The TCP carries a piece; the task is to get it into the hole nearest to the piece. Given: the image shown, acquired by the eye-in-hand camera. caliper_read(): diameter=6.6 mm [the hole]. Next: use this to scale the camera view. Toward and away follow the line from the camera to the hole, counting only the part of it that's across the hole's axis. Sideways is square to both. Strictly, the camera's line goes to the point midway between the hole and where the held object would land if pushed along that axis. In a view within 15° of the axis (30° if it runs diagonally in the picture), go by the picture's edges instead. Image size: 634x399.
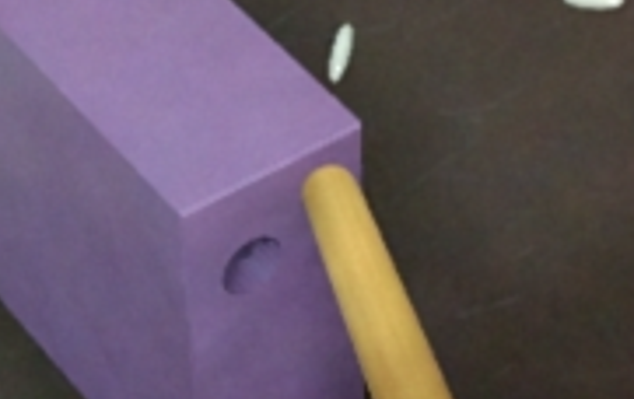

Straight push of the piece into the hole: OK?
Not yet. Swing the piece's back end 14.6 deg to the right and 18.7 deg further from the camera, pivoting on its leading end. Move the piece 10.0 mm to the left and 2.5 mm further from the camera. Then slide it straight in.
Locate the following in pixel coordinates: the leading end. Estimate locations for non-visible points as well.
(326, 183)
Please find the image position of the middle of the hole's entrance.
(252, 265)
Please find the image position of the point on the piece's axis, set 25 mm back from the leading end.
(393, 352)
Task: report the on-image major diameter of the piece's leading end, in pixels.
57 px
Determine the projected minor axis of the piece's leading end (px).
45 px
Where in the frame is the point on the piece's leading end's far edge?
(340, 201)
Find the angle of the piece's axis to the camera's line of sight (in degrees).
36.9 deg
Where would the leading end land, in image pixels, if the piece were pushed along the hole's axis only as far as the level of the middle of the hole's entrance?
(318, 176)
